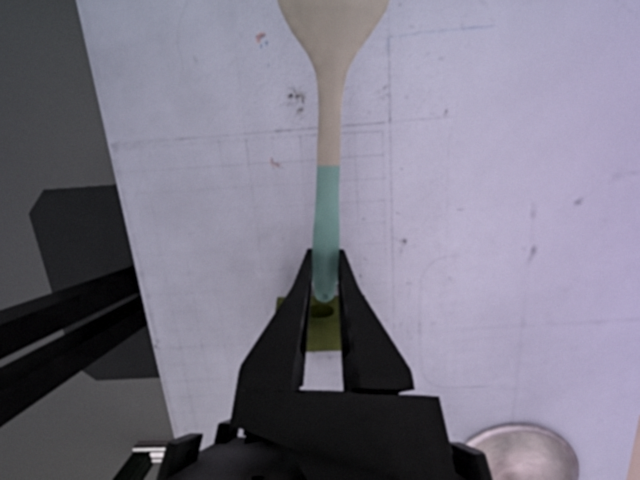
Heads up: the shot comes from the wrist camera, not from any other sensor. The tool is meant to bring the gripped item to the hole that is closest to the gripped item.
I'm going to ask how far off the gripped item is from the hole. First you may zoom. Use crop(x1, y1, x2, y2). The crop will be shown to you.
crop(260, 240, 380, 360)
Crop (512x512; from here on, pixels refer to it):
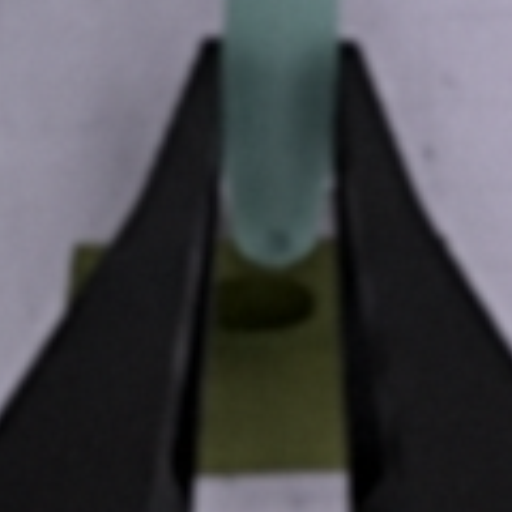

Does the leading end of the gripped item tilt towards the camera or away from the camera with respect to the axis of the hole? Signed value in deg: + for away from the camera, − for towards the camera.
+1

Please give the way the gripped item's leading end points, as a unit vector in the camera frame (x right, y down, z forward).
[-0.01, 0.79, 0.61]

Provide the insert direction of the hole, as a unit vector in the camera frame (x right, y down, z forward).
[-0.01, 0.81, 0.59]

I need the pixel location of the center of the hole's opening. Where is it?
(255, 303)

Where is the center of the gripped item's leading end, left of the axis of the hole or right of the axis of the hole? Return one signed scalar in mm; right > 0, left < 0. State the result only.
+3

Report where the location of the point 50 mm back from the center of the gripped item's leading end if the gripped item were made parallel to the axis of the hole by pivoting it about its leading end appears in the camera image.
(282, 49)

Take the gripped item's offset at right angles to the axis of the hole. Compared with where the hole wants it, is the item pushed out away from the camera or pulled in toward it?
Pushed out

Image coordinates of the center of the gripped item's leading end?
(274, 259)

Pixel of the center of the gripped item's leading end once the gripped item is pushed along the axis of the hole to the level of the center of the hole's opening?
(273, 283)
